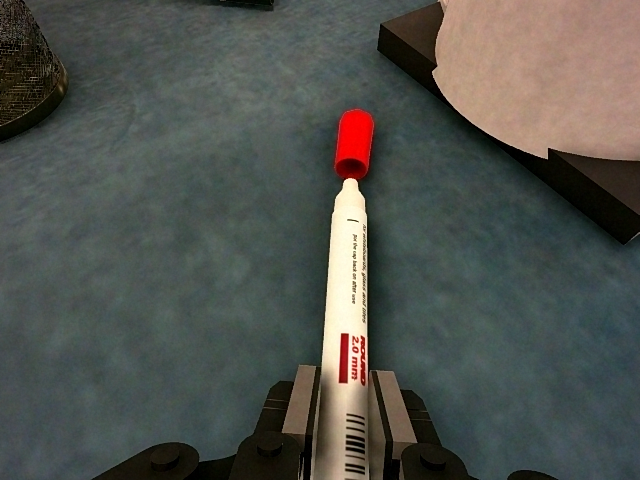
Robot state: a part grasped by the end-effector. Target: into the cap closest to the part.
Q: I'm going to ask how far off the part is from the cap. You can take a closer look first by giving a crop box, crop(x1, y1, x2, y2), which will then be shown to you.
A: crop(310, 130, 410, 230)
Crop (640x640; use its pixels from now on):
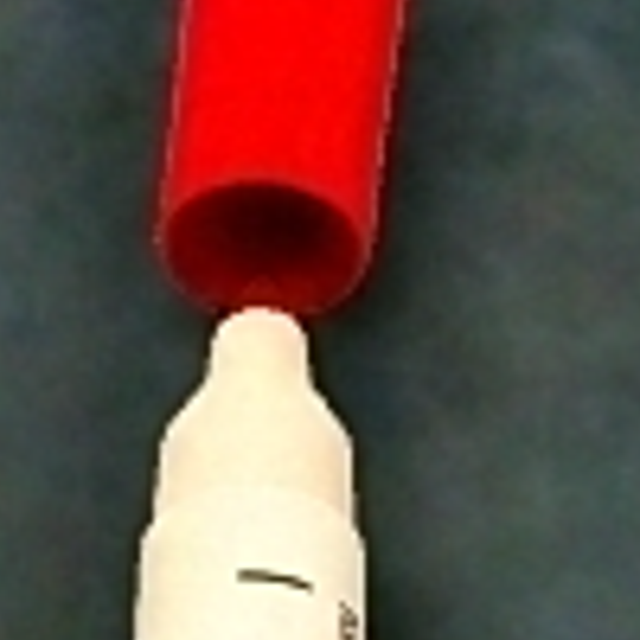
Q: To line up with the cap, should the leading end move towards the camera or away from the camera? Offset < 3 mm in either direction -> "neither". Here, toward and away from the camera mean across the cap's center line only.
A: neither
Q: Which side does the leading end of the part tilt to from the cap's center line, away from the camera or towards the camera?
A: away
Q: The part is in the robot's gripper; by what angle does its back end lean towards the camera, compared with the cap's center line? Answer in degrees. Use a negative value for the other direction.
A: 5
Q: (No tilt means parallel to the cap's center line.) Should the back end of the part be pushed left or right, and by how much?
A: Left, 3°
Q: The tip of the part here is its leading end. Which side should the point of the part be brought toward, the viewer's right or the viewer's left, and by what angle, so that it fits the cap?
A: The viewer's right, 3°
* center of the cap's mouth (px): (263, 250)
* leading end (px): (261, 285)
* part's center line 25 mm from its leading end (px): (252, 546)
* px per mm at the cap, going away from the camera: 9.7
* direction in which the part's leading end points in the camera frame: [0.07, -0.78, 0.62]
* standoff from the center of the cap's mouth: 3.5 mm
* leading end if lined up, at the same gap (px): (258, 286)
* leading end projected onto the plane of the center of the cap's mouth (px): (265, 248)
